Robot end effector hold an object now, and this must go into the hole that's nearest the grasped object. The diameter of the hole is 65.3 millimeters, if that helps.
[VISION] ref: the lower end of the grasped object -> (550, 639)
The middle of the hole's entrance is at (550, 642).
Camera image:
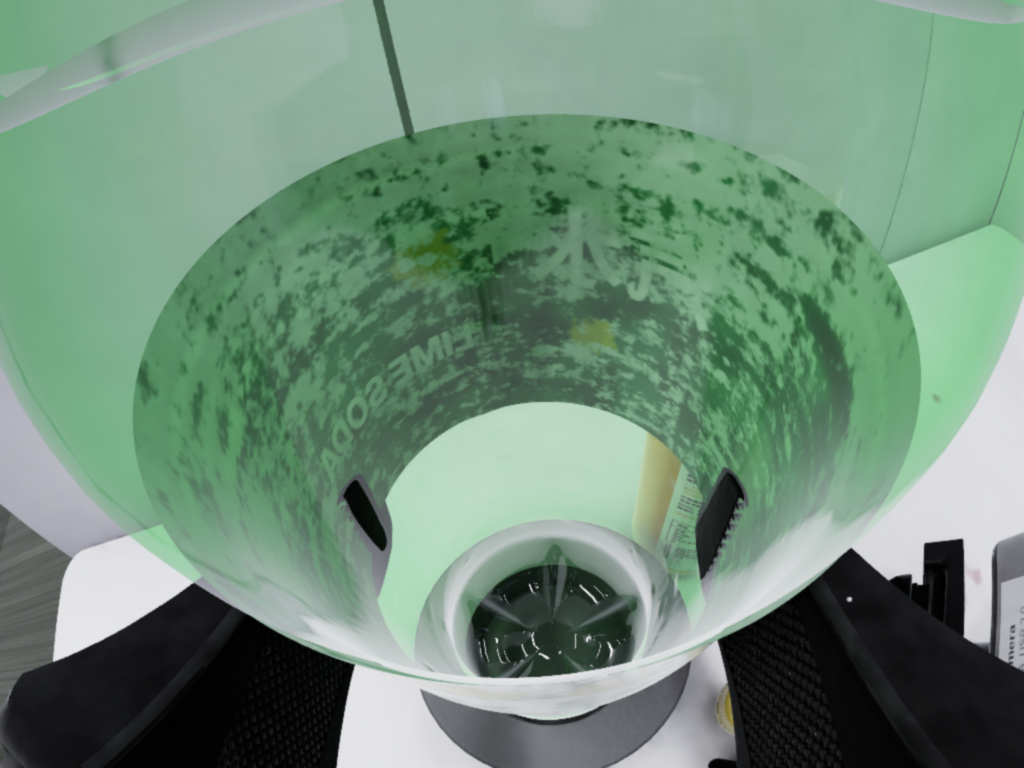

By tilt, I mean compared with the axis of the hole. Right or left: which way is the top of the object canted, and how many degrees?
Right, 3 degrees
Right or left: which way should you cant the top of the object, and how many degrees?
Left, 3 degrees
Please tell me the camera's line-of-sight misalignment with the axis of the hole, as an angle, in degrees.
11°
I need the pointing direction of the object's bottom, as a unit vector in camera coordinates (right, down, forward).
[0.09, 0.67, 0.74]
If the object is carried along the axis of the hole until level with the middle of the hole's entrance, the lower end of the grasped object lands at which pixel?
(551, 641)
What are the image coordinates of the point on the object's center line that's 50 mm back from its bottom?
(548, 607)
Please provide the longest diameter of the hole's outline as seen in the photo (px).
172 px
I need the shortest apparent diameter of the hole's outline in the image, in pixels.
159 px
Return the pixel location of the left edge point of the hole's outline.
(465, 644)
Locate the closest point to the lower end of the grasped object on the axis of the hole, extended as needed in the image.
(549, 640)
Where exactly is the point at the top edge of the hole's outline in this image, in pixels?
(547, 564)
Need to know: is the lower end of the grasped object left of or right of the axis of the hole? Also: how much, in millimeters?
right, 0.5 mm
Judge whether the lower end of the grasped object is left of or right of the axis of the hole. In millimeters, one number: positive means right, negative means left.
+0.5
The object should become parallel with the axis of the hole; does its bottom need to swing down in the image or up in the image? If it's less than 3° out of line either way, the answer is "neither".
neither
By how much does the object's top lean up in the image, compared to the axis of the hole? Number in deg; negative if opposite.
-1
